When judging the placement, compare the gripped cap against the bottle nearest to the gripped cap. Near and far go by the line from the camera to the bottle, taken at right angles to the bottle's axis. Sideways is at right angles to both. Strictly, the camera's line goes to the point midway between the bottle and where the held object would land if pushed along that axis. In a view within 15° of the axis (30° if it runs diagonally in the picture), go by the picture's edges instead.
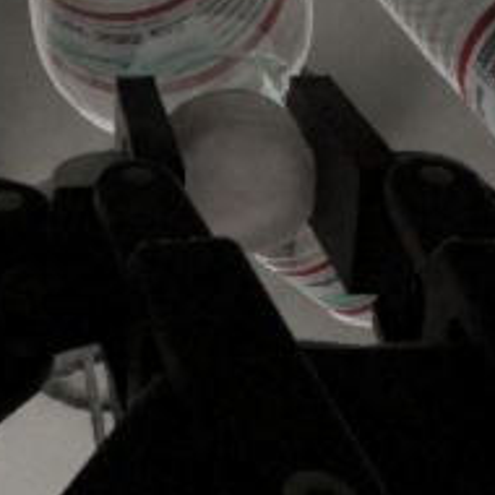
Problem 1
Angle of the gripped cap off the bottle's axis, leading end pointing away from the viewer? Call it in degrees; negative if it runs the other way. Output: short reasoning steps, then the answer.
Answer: If it were straight, the gripped cap would be seen about 46° from end-on
It's seen about 31° from end-on
Its tail end leans 46 - 31 = 15° toward the viewer, so its leading end points away from the viewer
=> 15
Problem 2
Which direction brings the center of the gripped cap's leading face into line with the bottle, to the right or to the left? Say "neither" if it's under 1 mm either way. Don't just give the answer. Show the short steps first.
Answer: Leading end at (226, 158), bottle at (214, 110)
Gap along the axis ≈ 12.7 mm
Pushed straight on, it lands at (206, 113)
Its miss has a component of 8.4 px to the left
Scale that way ≈ 5.26 px/mm
Offset = 8.4 / 5.26 = 1.6 mm
=> Right
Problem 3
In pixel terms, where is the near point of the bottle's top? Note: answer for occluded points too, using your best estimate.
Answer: (190, 57)
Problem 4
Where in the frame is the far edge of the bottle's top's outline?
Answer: (236, 159)
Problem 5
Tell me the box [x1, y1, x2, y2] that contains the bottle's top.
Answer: [143, 49, 286, 165]
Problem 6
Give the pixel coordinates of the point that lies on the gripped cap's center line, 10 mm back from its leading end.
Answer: (238, 187)
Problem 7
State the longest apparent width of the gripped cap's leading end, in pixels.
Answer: 155
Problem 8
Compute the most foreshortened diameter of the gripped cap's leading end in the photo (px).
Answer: 135
